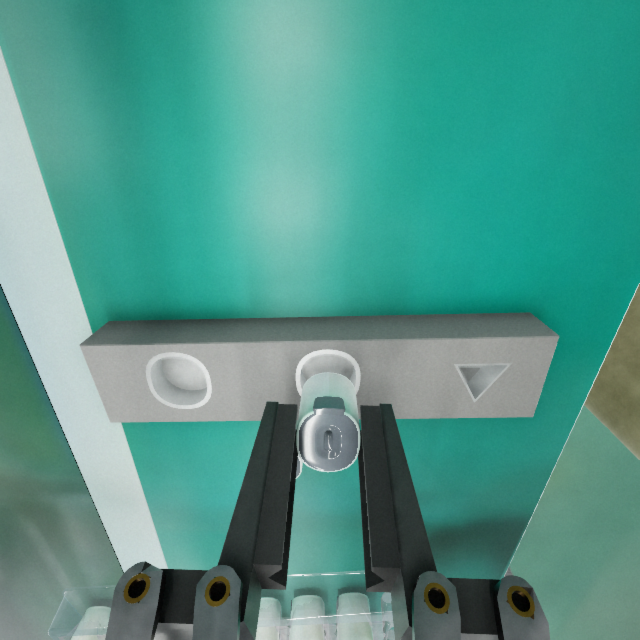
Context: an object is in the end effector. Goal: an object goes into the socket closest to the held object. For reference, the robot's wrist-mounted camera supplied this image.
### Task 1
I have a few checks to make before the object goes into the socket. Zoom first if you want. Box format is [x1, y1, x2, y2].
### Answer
[250, 300, 430, 480]
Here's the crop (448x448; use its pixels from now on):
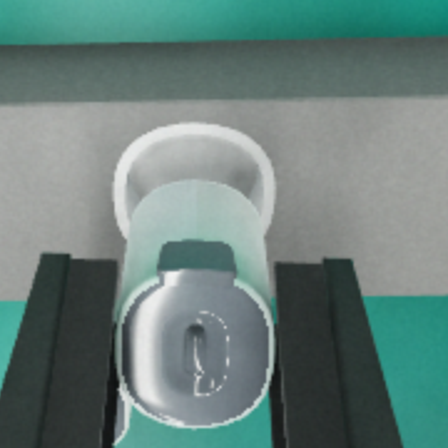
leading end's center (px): (195, 249)
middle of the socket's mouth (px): (194, 198)
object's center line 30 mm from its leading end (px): (194, 335)
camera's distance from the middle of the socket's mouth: 18.0 cm
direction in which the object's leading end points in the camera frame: [0.03, -0.25, 0.97]
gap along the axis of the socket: 10 mm
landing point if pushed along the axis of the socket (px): (195, 217)
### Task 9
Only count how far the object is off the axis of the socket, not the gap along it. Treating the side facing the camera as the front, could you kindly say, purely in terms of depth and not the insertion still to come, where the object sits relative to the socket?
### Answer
Behind it
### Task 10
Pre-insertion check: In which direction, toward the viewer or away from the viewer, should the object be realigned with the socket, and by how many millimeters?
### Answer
Toward the viewer, 5 mm
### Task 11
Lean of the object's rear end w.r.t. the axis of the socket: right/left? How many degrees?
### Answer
left, 1 degree
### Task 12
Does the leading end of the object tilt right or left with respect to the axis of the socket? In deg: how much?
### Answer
right, 1 degree
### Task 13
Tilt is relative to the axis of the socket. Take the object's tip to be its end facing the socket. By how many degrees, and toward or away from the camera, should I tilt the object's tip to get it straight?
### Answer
12 degrees, toward the camera.
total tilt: 12 degrees
